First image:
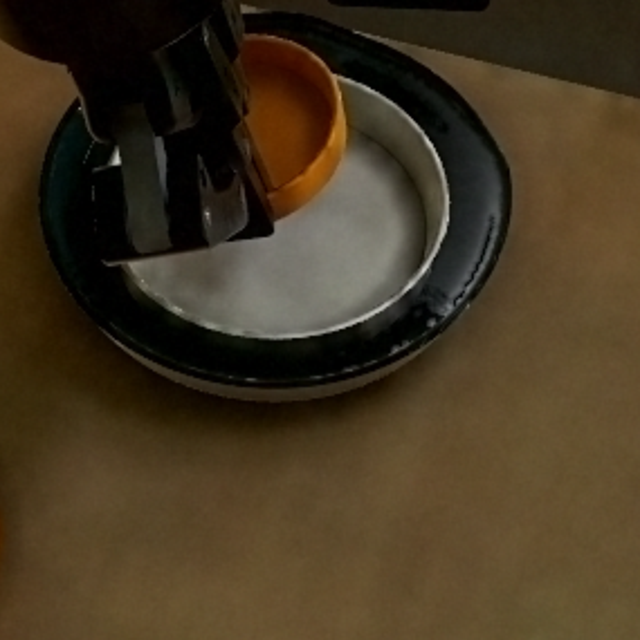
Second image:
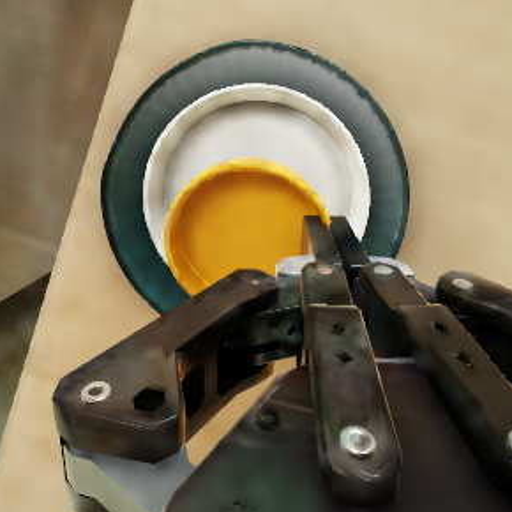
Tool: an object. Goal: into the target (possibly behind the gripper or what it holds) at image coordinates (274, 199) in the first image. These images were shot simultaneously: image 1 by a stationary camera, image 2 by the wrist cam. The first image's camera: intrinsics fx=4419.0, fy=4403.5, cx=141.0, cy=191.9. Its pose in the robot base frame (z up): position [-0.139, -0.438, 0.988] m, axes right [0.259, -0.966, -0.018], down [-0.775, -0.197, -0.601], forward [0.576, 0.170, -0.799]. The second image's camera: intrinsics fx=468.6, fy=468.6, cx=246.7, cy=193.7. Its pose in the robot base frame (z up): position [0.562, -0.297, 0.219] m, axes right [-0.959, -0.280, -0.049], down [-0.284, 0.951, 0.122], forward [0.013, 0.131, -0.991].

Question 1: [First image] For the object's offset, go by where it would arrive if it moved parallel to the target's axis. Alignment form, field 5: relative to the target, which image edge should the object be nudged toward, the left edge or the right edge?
Right edge

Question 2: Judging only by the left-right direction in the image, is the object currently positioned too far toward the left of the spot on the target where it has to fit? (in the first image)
Yes

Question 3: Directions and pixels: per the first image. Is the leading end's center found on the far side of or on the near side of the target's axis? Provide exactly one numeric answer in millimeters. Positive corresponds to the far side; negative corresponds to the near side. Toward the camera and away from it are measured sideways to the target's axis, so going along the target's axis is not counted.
+0.3

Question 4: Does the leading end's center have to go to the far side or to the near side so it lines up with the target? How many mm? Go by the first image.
Near side, 0.3 mm

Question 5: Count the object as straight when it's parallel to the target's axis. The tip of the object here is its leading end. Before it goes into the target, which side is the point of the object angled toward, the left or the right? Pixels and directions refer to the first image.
It's angled toward the right.

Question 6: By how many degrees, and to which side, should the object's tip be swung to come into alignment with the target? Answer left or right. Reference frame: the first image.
12.5 degrees, left
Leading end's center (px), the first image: (240, 147)
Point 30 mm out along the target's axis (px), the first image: (275, 132)
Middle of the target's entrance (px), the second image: (253, 199)
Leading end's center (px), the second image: (249, 232)
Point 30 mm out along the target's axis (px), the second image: (251, 210)
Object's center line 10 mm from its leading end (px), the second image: (247, 244)
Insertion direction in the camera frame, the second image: [0.05, -0.12, 0.99]
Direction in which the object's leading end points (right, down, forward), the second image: [0.08, -0.33, 0.94]
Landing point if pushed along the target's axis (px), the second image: (252, 221)
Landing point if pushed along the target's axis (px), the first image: (240, 198)

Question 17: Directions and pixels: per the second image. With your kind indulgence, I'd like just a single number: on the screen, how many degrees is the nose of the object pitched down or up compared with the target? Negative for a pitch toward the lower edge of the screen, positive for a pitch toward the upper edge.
+12.5°
